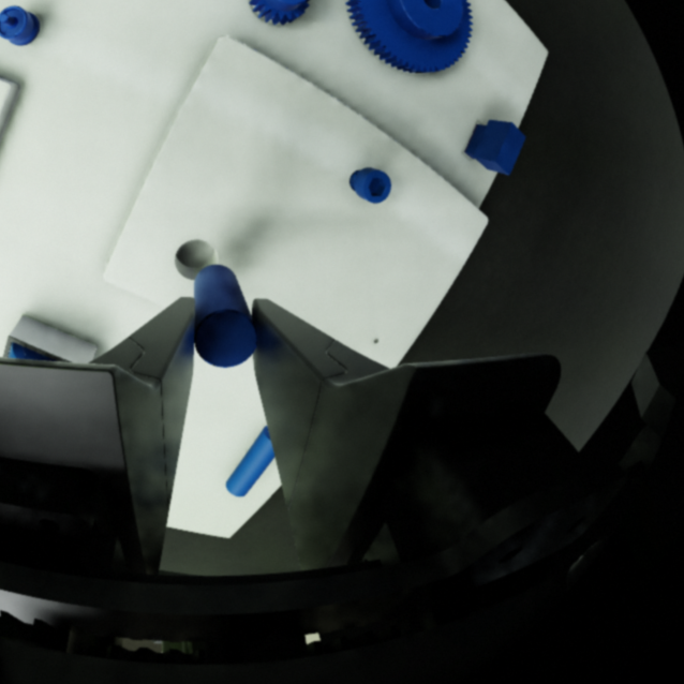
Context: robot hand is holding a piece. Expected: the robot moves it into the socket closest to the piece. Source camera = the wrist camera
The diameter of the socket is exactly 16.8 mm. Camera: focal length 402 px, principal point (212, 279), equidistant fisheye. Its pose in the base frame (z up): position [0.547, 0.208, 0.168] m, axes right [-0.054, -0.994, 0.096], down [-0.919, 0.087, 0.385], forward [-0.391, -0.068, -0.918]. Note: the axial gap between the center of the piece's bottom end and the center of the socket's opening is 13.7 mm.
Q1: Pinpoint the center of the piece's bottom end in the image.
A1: (215, 285)

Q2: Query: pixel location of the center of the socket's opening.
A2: (196, 260)

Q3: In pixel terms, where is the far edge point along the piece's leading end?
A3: (220, 305)

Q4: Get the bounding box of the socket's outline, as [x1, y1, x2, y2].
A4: [175, 239, 217, 280]

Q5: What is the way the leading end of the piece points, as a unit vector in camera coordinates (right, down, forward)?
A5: [-0.05, -0.27, 0.96]

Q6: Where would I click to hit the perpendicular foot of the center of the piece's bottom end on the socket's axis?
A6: (198, 273)

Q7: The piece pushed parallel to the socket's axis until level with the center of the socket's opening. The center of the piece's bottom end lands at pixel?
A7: (212, 271)

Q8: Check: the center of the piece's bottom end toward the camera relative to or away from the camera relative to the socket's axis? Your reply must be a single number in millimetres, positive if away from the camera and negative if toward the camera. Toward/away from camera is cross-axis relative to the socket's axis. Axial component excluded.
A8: 6

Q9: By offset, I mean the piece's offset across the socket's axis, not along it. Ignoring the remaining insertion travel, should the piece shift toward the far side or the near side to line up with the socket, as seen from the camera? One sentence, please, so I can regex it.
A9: It should shift toward the near side.

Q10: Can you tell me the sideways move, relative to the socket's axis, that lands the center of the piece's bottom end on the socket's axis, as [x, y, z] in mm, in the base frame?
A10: [5.4, 5.9, 0.0]

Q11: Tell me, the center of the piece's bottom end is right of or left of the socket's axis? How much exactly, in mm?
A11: right, 5 mm

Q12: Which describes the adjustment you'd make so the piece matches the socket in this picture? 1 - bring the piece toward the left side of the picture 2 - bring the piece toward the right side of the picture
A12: 1

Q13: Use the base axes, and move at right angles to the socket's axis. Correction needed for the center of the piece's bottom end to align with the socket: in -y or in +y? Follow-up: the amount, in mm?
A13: +y, 6 mm

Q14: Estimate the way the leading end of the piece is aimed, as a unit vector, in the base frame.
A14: [-0.13, -0.04, -0.99]

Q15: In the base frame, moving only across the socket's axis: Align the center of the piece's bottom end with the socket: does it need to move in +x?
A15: yes

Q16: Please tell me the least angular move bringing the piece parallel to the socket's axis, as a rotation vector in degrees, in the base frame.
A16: [2, -7, 0]

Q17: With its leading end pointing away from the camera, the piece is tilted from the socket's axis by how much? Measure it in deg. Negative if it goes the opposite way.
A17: 8

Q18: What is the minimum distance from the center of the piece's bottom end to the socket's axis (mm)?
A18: 8 mm
